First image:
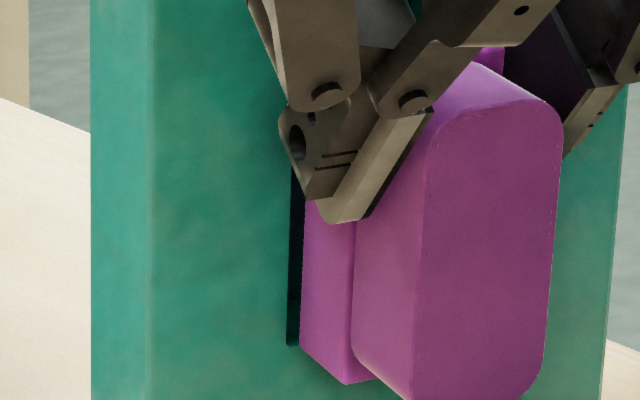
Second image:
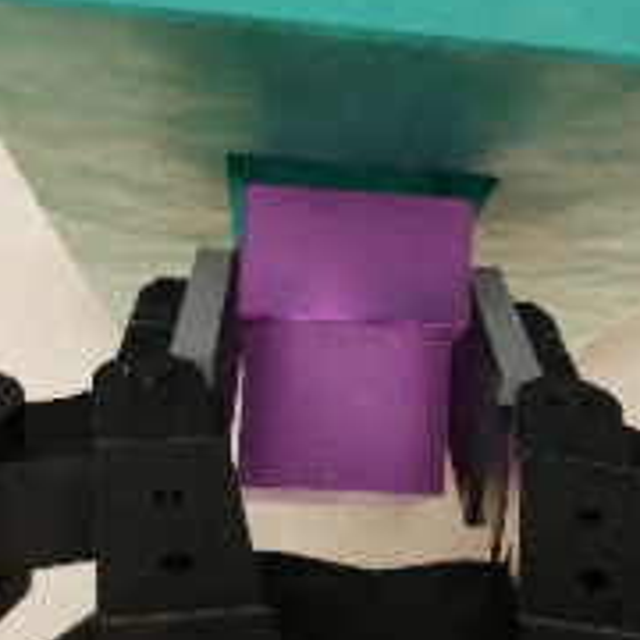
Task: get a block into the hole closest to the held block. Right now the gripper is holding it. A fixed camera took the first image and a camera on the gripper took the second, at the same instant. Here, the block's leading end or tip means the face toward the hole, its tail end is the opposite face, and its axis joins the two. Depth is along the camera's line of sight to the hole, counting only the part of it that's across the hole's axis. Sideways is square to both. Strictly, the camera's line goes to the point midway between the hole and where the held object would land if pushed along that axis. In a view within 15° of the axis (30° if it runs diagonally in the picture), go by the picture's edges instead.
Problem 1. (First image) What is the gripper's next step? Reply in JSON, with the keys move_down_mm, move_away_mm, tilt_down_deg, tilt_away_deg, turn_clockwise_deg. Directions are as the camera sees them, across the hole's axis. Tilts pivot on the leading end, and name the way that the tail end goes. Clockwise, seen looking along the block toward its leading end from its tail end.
{"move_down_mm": -2.3, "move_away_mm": -1.7, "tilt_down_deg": -1, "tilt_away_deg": -1, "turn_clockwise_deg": 0}

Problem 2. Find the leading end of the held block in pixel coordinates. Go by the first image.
(376, 184)

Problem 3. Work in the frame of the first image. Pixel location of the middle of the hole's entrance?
(374, 168)

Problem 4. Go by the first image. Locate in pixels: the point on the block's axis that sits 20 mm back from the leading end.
(430, 223)

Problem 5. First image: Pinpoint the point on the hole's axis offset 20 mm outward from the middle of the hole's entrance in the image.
(427, 204)

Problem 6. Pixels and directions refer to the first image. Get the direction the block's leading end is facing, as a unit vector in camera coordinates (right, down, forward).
[-0.48, -0.36, 0.80]

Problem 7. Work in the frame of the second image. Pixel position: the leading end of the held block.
(343, 250)

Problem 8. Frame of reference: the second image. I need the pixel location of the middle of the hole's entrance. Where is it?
(345, 239)

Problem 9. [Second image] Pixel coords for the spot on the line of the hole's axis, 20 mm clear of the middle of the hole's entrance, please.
(338, 365)

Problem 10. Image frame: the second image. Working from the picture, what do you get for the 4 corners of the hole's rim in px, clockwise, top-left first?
(225, 152), (501, 176), (426, 298), (236, 283)

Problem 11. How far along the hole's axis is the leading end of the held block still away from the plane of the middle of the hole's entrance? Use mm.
1.0 mm

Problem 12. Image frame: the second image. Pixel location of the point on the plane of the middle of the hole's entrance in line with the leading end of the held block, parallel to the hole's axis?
(344, 244)

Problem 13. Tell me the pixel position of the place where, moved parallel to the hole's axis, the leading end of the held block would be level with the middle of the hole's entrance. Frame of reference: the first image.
(373, 182)
